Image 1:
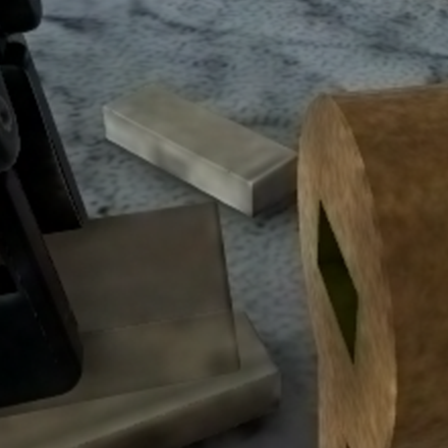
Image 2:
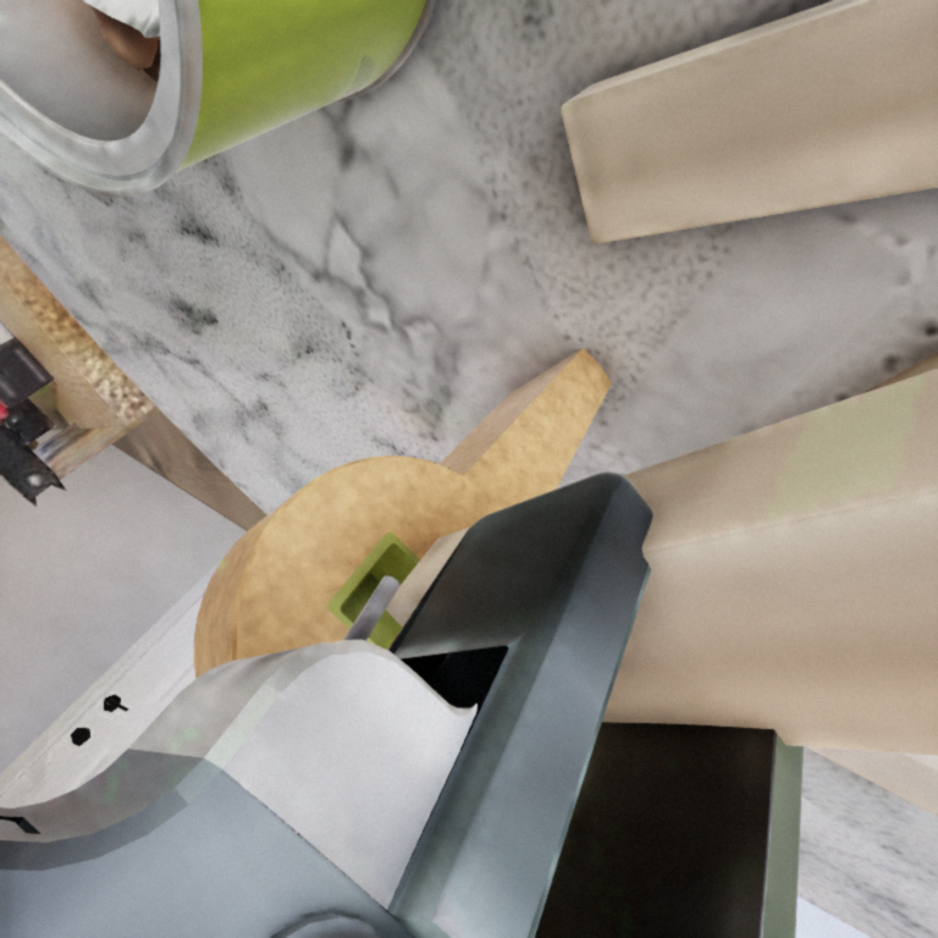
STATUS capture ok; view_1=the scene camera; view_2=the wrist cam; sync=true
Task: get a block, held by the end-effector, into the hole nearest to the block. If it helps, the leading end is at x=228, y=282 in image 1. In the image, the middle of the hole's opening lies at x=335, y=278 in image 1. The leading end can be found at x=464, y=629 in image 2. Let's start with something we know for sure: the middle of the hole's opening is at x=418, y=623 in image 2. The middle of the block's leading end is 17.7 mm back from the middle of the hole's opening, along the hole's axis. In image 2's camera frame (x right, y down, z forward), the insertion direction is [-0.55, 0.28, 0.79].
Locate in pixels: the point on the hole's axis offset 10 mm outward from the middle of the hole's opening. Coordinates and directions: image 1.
x=276, y=287

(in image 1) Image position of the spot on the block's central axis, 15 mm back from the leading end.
x=131, y=299

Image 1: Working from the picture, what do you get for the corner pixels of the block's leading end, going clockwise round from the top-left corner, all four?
x=217, y=198, x=232, y=308, x=241, y=373, x=225, y=261

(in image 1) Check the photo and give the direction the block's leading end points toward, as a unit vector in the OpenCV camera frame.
[0.96, -0.14, 0.24]

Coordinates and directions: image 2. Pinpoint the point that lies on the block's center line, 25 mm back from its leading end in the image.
x=592, y=613

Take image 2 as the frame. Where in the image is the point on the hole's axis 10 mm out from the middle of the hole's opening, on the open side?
x=447, y=619

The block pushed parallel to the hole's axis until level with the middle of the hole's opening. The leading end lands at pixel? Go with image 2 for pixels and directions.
x=409, y=635

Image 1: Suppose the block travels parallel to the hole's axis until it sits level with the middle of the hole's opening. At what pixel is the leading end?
x=336, y=266

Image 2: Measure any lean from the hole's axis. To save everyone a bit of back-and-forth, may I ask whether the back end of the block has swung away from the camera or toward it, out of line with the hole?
Away

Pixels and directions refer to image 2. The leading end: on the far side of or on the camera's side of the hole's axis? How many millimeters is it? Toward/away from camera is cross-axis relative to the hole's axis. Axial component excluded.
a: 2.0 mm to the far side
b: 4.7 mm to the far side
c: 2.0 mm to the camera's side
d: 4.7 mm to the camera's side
c

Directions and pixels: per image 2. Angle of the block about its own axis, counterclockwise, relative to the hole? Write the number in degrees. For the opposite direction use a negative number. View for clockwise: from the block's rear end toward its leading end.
-3

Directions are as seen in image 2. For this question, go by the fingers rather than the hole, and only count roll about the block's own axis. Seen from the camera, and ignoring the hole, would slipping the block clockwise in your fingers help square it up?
No

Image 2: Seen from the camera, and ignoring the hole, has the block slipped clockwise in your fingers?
Yes

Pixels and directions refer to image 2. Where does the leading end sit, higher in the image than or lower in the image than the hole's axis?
lower

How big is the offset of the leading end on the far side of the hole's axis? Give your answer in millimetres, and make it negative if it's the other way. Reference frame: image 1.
-1.9

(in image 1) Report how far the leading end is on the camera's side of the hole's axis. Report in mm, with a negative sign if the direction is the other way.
1.9

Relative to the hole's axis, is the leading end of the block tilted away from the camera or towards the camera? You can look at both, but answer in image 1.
towards

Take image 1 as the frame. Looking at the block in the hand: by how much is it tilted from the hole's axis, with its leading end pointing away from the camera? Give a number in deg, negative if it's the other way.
-5
